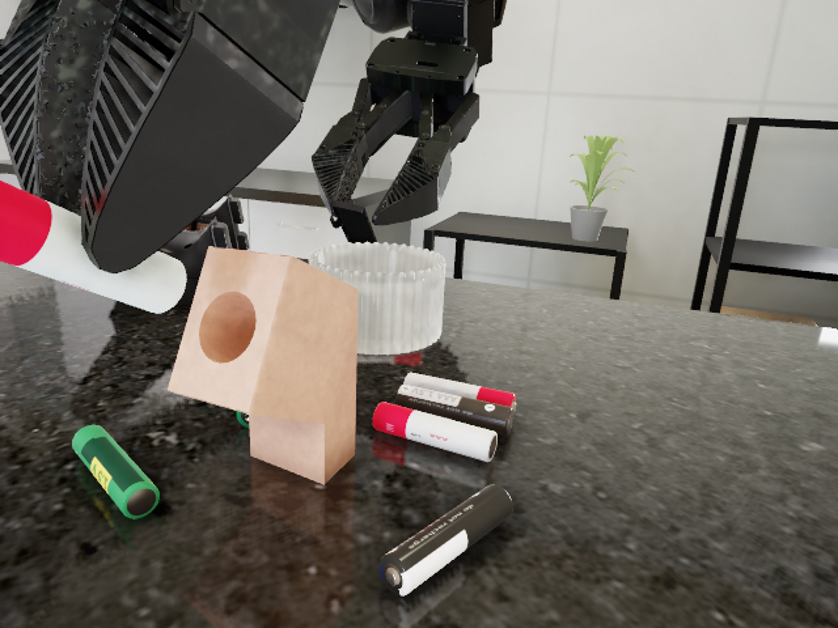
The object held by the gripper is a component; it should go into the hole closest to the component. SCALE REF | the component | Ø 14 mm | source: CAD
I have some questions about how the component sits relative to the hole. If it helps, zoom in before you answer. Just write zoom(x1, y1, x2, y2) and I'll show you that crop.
zoom(0, 80, 420, 500)
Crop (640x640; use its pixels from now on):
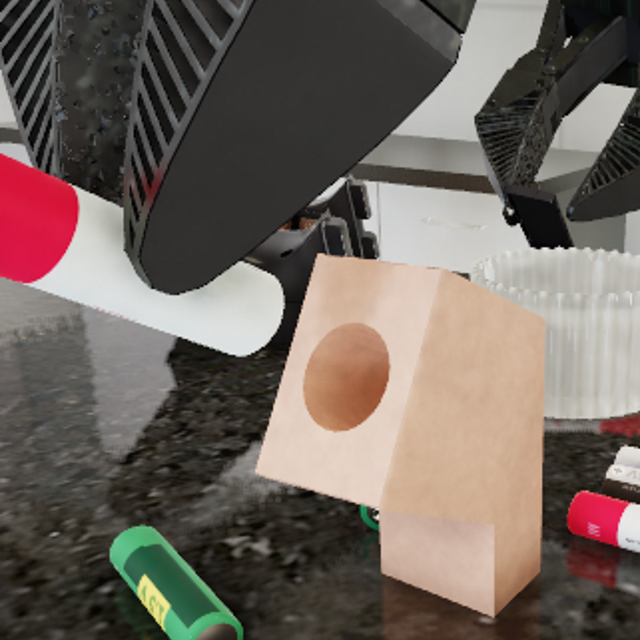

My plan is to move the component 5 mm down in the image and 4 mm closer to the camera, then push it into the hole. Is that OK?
Not yet. Swing the component's back end 2° down in the image, pivoting on its leading end. Then make that move, and push it straight in.
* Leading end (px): (252, 314)
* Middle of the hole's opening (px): (345, 376)
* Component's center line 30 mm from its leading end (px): (75, 244)
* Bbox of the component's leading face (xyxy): [220, 272, 285, 356]
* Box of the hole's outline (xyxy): [303, 322, 389, 431]
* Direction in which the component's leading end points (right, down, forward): [0.43, 0.27, 0.86]
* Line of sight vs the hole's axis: 45°
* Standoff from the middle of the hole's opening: 19 mm
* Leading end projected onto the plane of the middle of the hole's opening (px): (338, 343)
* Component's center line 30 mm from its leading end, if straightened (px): (73, 254)
